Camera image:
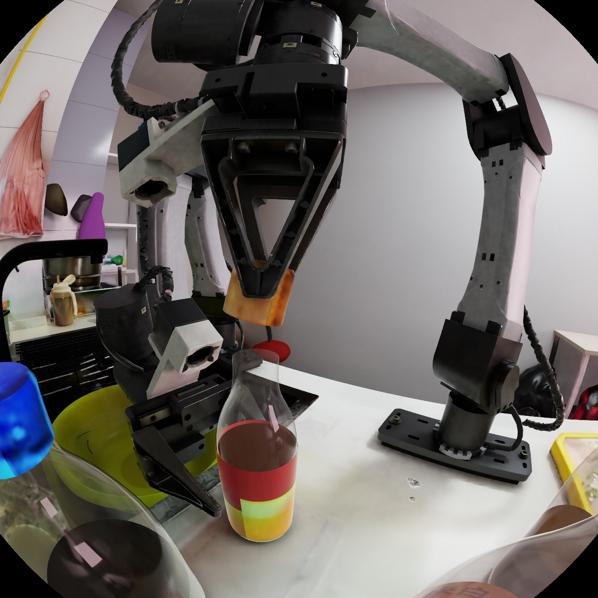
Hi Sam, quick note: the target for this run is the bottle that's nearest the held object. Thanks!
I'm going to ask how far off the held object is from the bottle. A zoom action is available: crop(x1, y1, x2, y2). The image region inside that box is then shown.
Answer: crop(200, 270, 310, 380)
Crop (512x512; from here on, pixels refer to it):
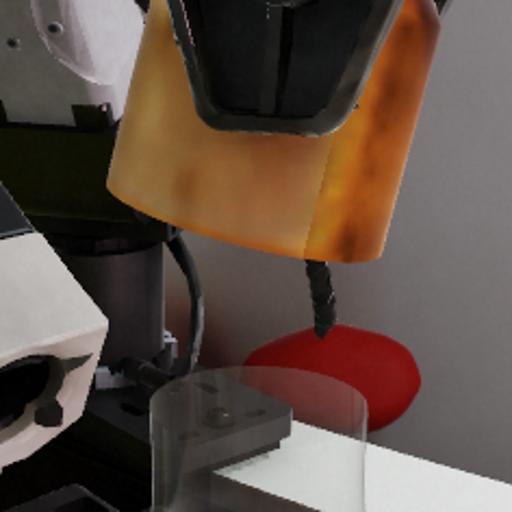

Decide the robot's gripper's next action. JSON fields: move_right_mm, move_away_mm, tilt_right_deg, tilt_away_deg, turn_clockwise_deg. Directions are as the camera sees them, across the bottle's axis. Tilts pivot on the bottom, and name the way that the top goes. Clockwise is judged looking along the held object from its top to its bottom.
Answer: {"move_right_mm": 1.8, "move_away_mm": 1.7, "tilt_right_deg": -13, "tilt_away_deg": -3, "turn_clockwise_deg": 0}
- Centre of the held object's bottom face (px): (244, 216)
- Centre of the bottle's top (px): (258, 404)
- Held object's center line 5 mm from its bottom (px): (255, 173)
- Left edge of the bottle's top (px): (148, 402)
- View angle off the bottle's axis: 68 degrees
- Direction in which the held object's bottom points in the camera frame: [-0.27, 0.96, 0.07]
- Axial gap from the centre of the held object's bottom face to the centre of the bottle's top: 23.2 mm
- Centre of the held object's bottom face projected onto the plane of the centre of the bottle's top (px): (243, 409)
